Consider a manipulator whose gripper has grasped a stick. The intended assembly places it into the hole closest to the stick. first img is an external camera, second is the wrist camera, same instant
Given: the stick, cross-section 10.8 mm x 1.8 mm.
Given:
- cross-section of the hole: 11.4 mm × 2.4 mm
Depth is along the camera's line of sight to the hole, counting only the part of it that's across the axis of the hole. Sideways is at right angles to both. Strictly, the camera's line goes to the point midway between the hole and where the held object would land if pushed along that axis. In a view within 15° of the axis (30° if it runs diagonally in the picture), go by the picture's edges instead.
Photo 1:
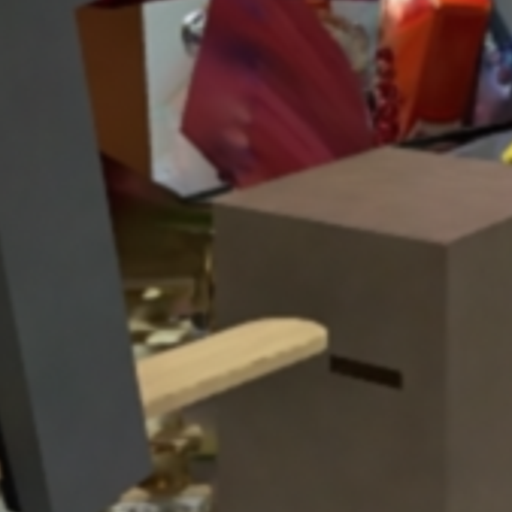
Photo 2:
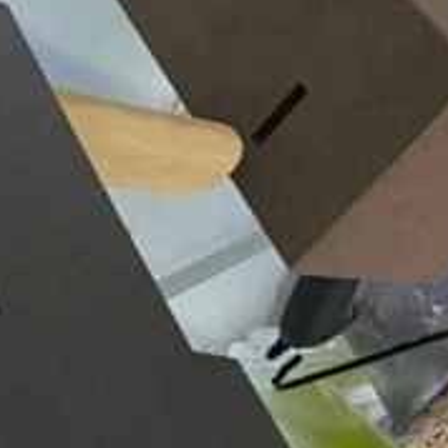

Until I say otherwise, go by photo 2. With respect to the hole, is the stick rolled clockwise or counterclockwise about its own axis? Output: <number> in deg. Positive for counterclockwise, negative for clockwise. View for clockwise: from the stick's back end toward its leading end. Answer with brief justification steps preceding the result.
Across its leading end, its midline runs from (213, 185) to (247, 145)
Matched to the hole, that would run from (213, 185) to (248, 145)
So it's rolled about 2° counterclockwise
Answer: +2
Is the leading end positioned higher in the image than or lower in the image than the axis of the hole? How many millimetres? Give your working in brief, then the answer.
Leading end at (230, 165), hole at (278, 115)
Gap along the axis ≈ 15.8 mm
Pushed straight in, it lands at (303, 181)
Its miss has a component of 58.0 px down in the image
Scale that way ≈ 7.01 px/mm
Offset = 58.0 / 7.01 = 8.3 mm
Answer: lower, 8.3 mm
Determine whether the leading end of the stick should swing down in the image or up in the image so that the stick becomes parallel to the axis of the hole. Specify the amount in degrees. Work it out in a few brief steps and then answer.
Leading end at (230, 165)
20 mm back along its center line: (117, 146)
If it were straight, that would be at (115, 141)
The difference has a component of 4.2 px down in the image
At about 8.81 px/mm, that's 4.2 / 8.81 = 0.5 mm
Its back end leans asin(0.5 / 20) = 1° that way, so its leading end points up in the image
Answer: down, 1 deg
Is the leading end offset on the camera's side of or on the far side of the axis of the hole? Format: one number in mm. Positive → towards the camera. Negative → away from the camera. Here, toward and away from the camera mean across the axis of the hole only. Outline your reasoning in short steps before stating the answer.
Photo 2: leading end at (230, 165), hole at (278, 115)
Photo 1: leading end at (308, 327), hole at (365, 371)
Let g be the gap along the axis, d the offset away from photo 2's camera, and s the offset downward in photo 2
s ≈ 8.3 mm
In photo 2 it looks 4.1 mm out along the axis: 0.64 g + 0.77 d - 0.04 s = 4.1
In photo 1 it looks -7.6 mm across the axis (down is positive): 1.0 d - 0.04 s = -7.6
Solving: g = 15.7 mm, d = -7.3 mm
Answer: +7.3
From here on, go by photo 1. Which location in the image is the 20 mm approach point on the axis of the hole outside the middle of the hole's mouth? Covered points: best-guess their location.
(270, 417)
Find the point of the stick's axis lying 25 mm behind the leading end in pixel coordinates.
(171, 378)
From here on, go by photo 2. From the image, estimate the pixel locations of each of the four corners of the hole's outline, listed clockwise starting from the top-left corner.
(299, 81), (308, 92), (258, 148), (250, 136)
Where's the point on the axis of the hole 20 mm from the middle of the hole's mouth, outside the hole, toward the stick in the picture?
(184, 88)
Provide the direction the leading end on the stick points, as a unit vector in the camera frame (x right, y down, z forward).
[0.69, 0.16, 0.70]
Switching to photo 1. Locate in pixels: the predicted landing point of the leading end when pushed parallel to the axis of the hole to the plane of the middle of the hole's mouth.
(382, 295)
